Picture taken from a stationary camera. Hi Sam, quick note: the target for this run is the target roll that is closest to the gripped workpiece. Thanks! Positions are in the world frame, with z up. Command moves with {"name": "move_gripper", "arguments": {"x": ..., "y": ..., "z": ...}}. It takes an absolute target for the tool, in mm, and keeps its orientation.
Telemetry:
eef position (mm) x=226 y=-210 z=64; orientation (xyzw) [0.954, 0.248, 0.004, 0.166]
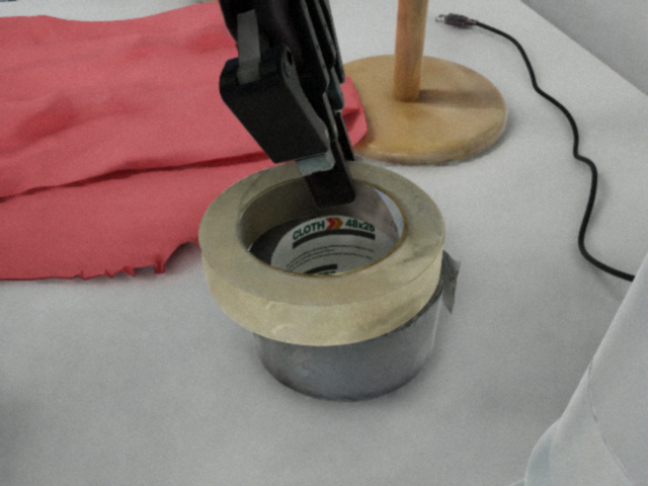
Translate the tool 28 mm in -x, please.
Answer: {"name": "move_gripper", "arguments": {"x": 198, "y": -210, "z": 64}}
